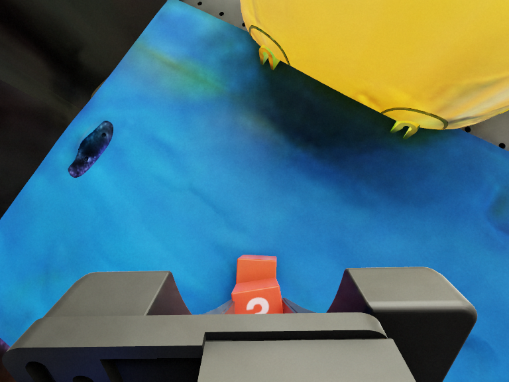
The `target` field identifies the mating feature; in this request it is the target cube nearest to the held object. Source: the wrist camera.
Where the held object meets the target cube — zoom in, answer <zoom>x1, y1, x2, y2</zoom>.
<zoom>200, 222, 360, 382</zoom>
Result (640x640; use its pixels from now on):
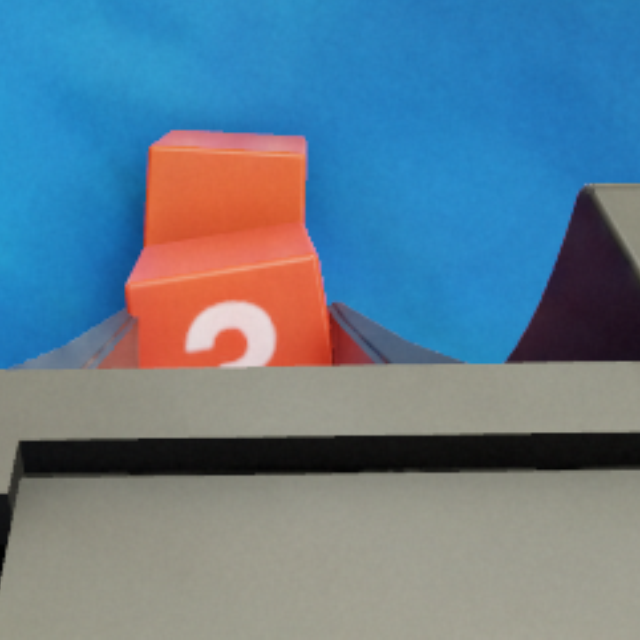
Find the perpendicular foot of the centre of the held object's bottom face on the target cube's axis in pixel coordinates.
(222, 235)
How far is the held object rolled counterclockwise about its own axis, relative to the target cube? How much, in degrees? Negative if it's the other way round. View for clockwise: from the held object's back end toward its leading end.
11
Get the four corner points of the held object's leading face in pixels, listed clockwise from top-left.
(141, 245), (303, 219), (332, 395), (165, 423)
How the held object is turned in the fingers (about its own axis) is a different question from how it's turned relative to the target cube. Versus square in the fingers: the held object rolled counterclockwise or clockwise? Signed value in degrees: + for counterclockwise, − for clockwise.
8
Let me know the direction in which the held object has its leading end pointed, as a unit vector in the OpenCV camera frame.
[0.02, 0.20, 0.98]
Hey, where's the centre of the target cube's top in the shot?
(223, 232)
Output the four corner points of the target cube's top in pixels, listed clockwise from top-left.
(147, 144), (306, 153), (302, 325), (138, 313)
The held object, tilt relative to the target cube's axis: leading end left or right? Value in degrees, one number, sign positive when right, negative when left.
-4
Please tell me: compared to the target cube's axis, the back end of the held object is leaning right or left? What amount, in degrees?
right, 4°
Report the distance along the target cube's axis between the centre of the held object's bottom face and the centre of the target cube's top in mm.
Unclear from nearly end-on: probably 0 to 5 mm. A look from the side would settle it.
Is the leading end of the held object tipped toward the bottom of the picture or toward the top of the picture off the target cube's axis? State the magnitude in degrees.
down, 2°
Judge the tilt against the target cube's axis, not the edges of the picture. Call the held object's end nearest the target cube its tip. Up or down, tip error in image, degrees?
Down 2°
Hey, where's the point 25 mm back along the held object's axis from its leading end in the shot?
(236, 364)
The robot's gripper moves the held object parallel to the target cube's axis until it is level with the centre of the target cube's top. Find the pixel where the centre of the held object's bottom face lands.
(236, 316)
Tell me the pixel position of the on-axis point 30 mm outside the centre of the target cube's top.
(205, 274)
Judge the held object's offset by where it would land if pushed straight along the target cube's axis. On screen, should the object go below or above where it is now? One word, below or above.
above
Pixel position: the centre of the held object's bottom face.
(235, 319)
